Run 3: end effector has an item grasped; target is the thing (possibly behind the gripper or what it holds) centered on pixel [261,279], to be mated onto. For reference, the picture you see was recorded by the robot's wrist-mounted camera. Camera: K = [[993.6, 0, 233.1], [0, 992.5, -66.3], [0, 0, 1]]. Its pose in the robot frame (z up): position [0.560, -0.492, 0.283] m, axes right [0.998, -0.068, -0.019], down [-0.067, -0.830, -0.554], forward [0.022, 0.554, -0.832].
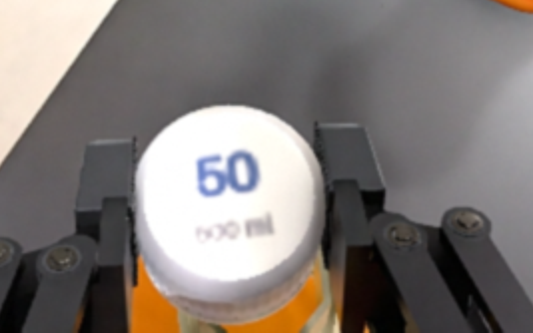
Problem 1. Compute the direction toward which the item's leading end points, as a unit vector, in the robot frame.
[-0.02, 0.01, -1.00]
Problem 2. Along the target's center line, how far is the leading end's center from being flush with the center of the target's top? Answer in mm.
Hard to tell when looking along the axis: probably 2 to 22 mm. A side view would settle it.
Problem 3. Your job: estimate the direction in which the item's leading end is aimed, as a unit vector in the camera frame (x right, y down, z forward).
[0.00, 0.54, 0.84]
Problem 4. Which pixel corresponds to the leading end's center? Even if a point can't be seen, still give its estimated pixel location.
[229, 230]
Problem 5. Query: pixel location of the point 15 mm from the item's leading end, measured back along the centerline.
[228, 203]
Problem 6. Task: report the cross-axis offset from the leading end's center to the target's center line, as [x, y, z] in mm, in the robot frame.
[5.4, -6.0, 0.0]
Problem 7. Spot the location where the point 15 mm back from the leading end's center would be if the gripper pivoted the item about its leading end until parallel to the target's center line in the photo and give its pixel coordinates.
[227, 202]
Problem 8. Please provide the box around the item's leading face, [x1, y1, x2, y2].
[138, 143, 319, 325]
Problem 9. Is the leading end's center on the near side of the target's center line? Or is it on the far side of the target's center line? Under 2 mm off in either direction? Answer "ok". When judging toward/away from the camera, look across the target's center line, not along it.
far side
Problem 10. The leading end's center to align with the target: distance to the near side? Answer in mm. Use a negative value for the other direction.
+6
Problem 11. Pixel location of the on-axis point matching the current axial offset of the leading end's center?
[262, 262]
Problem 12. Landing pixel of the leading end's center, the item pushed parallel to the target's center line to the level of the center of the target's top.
[230, 248]
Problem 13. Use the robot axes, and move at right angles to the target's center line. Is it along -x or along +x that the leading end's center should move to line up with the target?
+x
